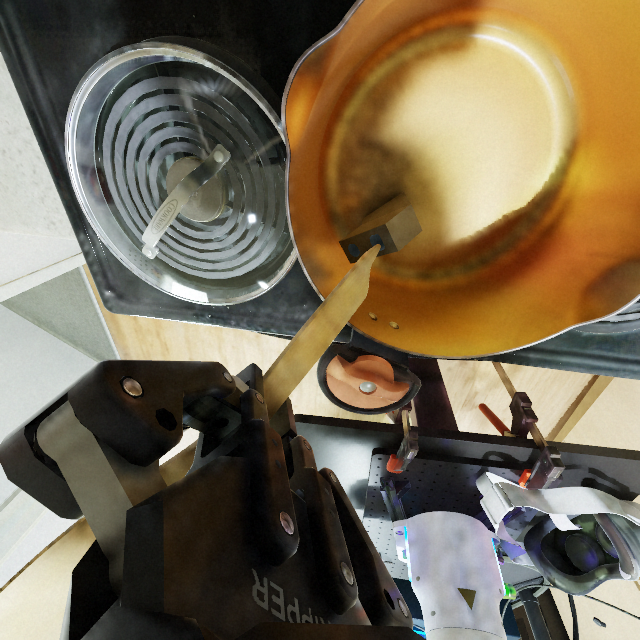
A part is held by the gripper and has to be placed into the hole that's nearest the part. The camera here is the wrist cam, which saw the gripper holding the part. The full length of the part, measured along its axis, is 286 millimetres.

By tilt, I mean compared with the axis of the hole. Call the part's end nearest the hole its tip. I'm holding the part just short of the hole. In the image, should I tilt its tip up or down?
Down

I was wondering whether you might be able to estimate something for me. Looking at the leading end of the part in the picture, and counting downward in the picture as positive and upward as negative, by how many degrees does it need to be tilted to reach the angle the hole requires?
+8°

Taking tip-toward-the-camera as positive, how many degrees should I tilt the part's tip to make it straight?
5 degrees

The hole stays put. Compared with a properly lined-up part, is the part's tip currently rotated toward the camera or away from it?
The tip is rotated 5° away from the camera.

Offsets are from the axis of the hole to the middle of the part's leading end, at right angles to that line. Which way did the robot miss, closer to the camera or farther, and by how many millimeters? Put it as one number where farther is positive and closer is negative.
-4.3 mm

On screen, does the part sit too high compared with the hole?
No

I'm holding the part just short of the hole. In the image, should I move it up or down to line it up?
up
